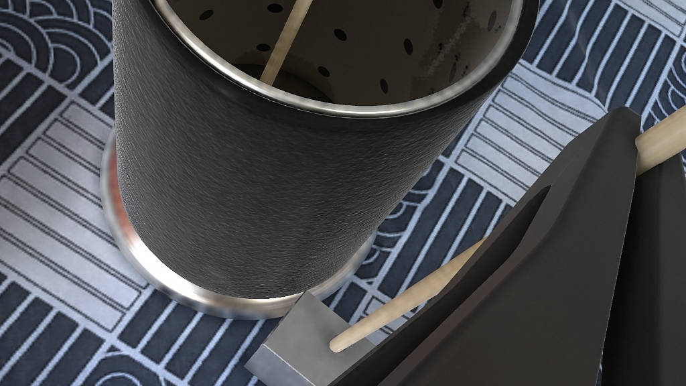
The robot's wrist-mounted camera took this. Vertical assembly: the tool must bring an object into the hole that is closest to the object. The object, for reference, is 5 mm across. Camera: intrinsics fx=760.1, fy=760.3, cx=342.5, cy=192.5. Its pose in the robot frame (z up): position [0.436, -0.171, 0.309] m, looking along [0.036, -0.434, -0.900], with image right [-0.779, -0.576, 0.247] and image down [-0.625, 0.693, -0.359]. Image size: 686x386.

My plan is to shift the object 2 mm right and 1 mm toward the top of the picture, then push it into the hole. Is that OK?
Yes. It's already straight, so go ahead.

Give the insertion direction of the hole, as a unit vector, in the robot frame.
[0.00, 0.00, -1.00]

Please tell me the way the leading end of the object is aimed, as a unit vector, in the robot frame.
[0.02, -0.03, -1.00]
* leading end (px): [336, 345]
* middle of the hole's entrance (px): [339, 343]
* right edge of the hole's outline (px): [347, 343]
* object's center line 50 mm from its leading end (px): [376, 319]
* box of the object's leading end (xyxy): [329, 338, 342, 352]
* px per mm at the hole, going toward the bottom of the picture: 2.9
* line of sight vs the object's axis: 16°
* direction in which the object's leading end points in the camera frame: [-0.24, 0.33, 0.91]
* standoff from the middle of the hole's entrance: 2 mm
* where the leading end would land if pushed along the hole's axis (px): [334, 346]
